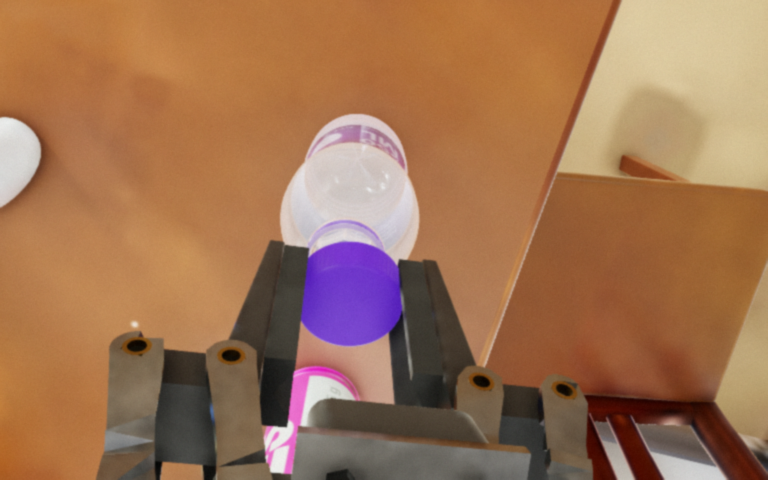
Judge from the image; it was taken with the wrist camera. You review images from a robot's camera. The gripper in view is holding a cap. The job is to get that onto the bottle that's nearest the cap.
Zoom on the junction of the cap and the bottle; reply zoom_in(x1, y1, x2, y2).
zoom_in(220, 130, 450, 360)
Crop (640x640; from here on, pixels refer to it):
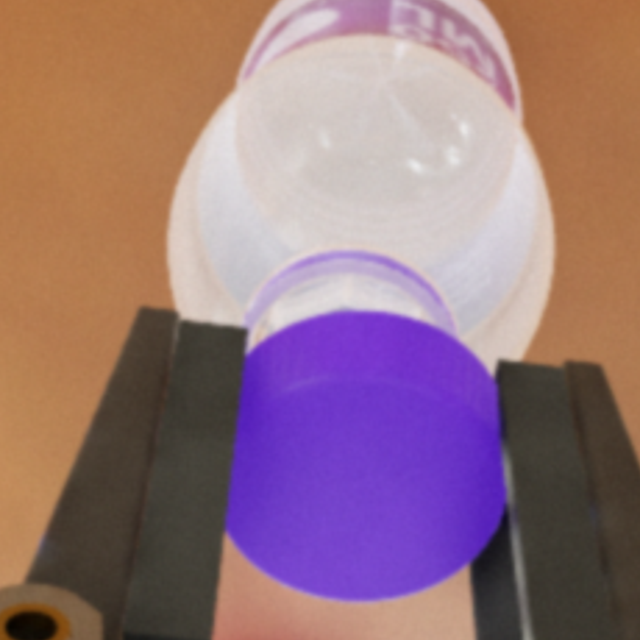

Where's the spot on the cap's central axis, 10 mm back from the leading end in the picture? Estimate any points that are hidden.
[360, 486]

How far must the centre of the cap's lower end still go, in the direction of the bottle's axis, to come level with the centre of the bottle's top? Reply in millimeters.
33.6 mm

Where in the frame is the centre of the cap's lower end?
[361, 430]

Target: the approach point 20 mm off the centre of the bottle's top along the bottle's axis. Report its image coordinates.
[337, 452]

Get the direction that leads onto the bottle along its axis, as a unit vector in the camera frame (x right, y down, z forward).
[-0.02, -0.31, 0.95]

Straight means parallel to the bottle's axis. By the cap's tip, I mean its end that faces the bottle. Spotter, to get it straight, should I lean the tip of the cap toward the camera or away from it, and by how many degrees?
Away from the camera, 15°

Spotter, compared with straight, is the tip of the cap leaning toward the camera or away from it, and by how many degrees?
Toward the camera, 15°

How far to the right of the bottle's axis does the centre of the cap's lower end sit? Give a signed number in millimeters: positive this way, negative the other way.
2.6

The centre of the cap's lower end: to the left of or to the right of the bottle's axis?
Right

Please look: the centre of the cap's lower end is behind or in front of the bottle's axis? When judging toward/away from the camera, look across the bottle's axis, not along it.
In front

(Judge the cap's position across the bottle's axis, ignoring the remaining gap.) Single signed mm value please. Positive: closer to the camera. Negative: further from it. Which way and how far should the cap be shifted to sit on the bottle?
-8.6

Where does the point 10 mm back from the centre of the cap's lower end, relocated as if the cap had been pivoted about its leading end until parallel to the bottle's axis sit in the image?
[358, 464]

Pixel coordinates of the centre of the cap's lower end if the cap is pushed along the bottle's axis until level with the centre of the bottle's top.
[370, 334]
